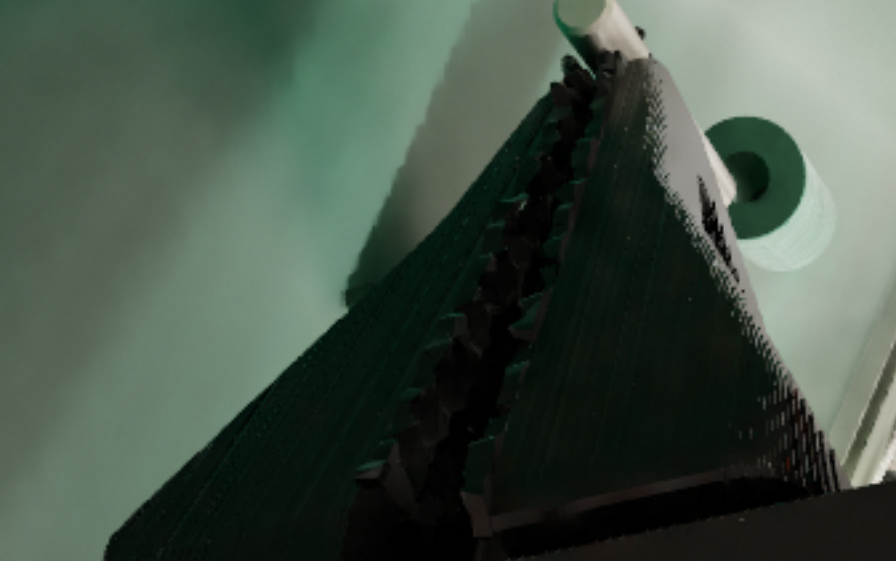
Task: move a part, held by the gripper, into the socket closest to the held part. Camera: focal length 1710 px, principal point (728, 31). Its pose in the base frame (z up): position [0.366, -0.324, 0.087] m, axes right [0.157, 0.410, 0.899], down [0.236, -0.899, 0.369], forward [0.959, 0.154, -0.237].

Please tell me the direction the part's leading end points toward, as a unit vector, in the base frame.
[0.98, -0.14, 0.14]

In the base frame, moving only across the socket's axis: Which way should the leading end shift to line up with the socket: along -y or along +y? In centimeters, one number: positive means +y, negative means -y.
0.38

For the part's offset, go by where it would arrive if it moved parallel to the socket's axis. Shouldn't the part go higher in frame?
Yes

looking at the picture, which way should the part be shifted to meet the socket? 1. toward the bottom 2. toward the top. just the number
2

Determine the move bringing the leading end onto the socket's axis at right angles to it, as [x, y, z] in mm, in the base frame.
[0.0, 3.8, 1.3]

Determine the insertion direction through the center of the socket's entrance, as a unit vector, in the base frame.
[1.00, 0.00, 0.00]

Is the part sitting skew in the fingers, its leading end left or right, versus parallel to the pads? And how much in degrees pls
3° left

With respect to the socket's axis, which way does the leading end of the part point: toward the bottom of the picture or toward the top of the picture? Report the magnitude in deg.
11° down

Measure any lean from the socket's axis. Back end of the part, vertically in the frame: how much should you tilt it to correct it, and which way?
11°, down

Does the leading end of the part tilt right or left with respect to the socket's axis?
Right

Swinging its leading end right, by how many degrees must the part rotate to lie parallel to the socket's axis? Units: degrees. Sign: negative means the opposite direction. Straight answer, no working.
-4

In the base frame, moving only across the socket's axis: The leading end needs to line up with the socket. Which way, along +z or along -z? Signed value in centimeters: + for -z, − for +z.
-0.13
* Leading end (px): (712, 191)
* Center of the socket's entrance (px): (743, 177)
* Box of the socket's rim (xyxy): [718, 150, 769, 203]
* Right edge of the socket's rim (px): (770, 176)
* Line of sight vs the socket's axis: 12°
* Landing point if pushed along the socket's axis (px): (722, 200)
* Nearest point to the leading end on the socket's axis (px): (735, 168)
